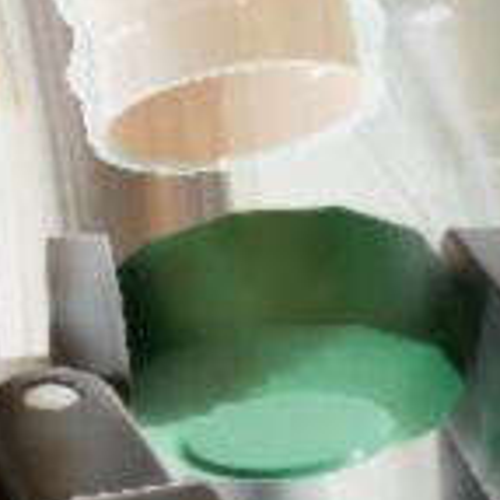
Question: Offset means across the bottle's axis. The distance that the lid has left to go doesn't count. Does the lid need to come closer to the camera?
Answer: Yes.

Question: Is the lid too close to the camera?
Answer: No.

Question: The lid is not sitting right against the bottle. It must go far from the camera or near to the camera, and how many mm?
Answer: Near to the camera, by 3 mm.

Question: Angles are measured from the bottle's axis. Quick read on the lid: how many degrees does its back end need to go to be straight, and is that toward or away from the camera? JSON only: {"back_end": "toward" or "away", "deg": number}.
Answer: {"back_end": "away", "deg": 16}

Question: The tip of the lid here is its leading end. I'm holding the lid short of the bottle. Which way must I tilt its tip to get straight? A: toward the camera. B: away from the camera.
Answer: A

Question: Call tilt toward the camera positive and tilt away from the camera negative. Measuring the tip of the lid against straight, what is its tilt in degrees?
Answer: -16°
